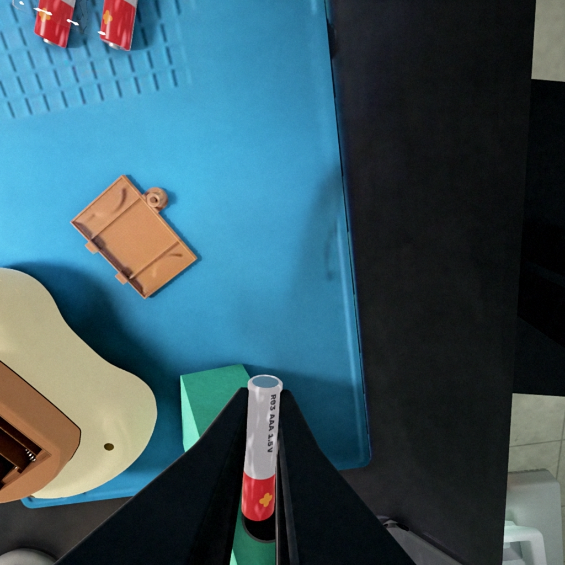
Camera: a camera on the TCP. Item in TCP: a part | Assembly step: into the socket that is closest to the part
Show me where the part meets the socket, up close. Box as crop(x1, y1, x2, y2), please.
crop(180, 385, 360, 565)
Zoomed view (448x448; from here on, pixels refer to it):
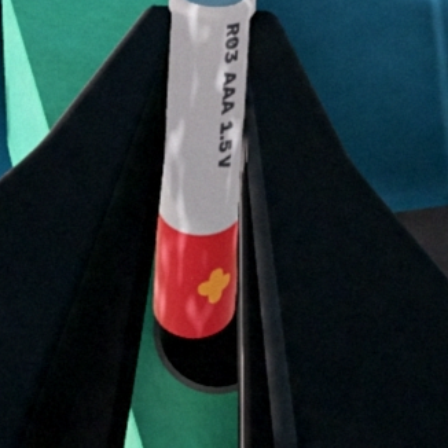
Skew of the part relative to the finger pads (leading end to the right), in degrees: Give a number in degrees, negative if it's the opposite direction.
0
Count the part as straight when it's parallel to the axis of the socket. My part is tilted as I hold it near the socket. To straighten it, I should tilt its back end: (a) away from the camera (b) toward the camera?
b
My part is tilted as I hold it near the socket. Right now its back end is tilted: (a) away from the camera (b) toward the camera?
a
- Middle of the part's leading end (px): (193, 314)
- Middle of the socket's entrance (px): (216, 326)
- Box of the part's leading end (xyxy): [153, 283, 233, 348]
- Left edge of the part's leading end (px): (153, 312)
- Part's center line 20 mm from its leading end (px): (202, 172)
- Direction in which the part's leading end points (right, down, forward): [-0.06, 0.99, 0.15]
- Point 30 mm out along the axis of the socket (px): (231, 147)
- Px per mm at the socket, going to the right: 7.7
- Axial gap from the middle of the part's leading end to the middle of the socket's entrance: 2 mm
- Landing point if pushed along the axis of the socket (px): (192, 326)
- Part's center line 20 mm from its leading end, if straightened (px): (201, 197)
